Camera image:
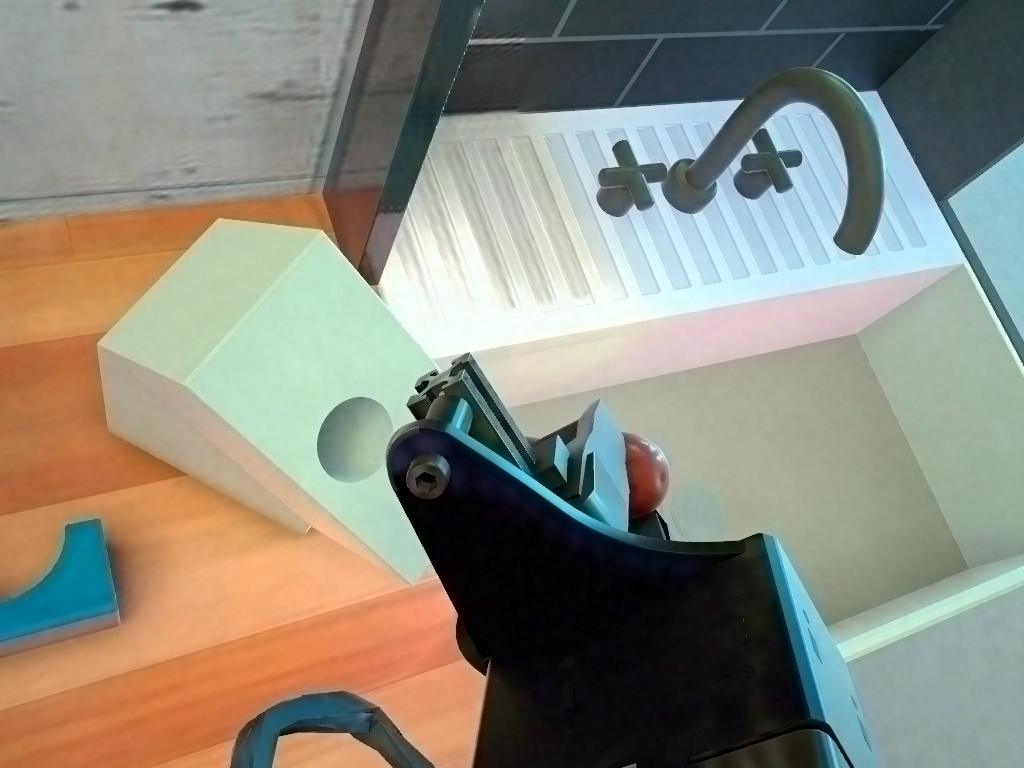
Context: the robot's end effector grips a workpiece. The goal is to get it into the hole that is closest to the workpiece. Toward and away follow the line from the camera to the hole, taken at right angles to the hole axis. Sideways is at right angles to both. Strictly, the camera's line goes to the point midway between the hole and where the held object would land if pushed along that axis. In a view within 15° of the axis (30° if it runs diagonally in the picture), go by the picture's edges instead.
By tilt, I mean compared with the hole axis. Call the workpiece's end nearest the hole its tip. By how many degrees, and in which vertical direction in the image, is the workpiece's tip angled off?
12° down
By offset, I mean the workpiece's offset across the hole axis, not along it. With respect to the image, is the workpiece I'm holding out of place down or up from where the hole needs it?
up
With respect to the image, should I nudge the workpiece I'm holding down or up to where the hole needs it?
down
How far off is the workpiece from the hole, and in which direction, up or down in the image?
1.2 mm up
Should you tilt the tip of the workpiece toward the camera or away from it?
away
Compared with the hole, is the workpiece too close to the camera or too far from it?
Too far
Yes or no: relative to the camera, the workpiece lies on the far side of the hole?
Yes
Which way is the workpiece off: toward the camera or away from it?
Away from the camera, 1.4 mm.
